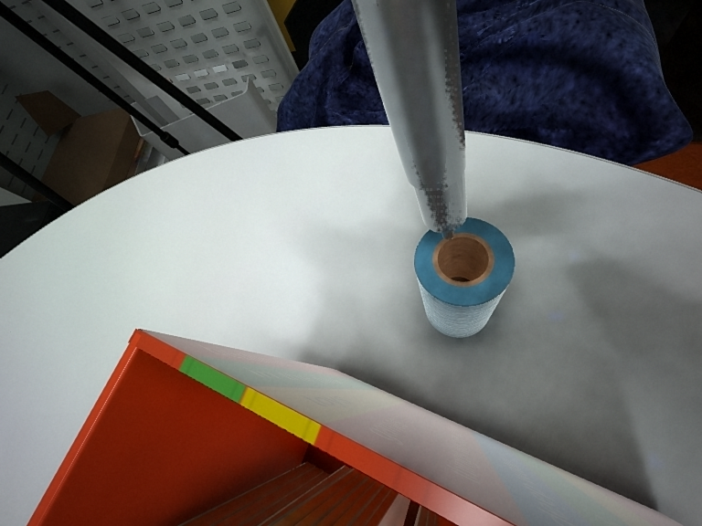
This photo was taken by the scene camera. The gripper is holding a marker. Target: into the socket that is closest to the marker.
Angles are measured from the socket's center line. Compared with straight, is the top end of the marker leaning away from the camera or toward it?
Away
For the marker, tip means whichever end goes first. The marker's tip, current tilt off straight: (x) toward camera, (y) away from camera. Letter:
x
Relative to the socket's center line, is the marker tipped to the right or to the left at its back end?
left
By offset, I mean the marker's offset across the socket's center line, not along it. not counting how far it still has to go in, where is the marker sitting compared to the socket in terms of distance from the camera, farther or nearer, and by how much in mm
farther, 3.2 mm
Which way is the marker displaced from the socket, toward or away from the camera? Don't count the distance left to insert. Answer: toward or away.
away
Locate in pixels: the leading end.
[448, 237]
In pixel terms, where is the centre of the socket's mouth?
[462, 258]
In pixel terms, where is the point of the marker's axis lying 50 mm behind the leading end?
[409, 28]
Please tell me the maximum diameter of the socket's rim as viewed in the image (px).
51 px
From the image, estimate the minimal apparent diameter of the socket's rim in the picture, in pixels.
45 px
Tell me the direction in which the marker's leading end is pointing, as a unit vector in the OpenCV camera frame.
[0.34, 0.40, 0.85]
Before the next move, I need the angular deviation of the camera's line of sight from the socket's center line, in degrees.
22 degrees
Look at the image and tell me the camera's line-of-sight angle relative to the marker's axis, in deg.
28 degrees
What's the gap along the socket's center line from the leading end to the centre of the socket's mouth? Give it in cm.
0.57 cm
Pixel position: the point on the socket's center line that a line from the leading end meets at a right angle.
[463, 249]
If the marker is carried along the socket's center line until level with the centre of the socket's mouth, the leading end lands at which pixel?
[448, 246]
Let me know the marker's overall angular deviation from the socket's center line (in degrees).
6 degrees
